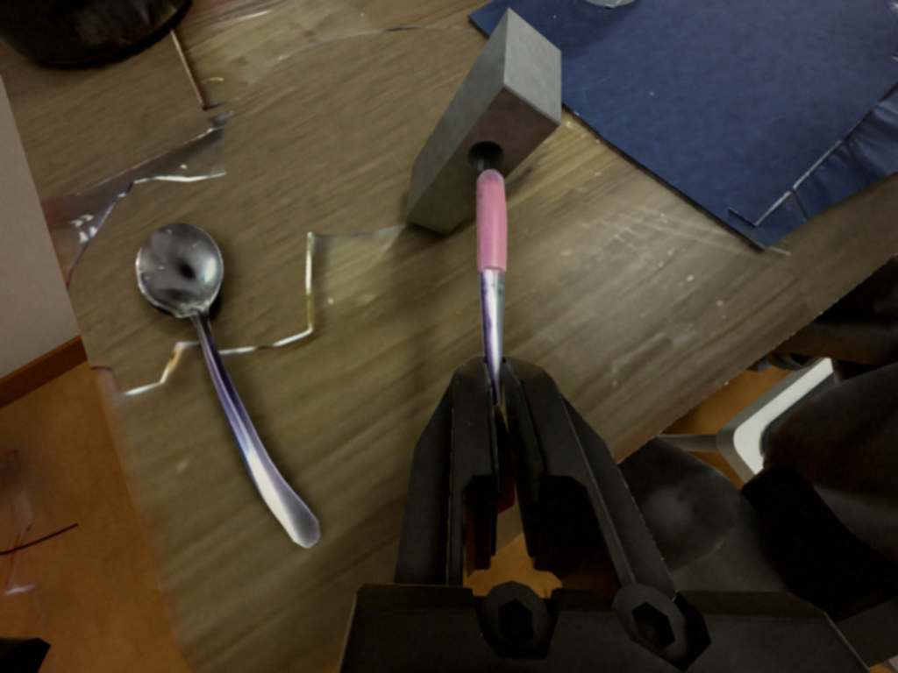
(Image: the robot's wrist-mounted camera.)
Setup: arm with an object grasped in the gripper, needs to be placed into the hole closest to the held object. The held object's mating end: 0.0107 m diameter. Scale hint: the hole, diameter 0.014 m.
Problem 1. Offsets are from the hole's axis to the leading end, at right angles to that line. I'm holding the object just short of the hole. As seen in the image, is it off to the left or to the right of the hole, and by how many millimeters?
To the right, 2.1 mm
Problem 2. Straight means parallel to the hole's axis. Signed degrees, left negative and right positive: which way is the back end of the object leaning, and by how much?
+4°
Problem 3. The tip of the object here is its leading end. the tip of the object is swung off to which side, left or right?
left
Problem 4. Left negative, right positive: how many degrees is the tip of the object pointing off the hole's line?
-4°
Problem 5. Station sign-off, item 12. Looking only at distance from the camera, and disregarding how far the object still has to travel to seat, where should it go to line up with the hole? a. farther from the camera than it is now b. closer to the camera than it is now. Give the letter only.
b
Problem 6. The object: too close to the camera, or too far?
Too far
